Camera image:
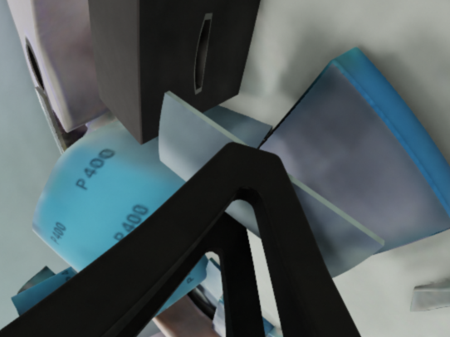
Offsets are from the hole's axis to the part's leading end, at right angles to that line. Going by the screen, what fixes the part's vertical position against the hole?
Bring it higher

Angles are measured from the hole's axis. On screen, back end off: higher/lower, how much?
Higher, 6°

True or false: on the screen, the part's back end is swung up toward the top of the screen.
True

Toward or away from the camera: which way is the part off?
Toward the camera

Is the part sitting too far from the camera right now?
No

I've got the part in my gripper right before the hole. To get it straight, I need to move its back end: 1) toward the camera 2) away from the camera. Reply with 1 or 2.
1
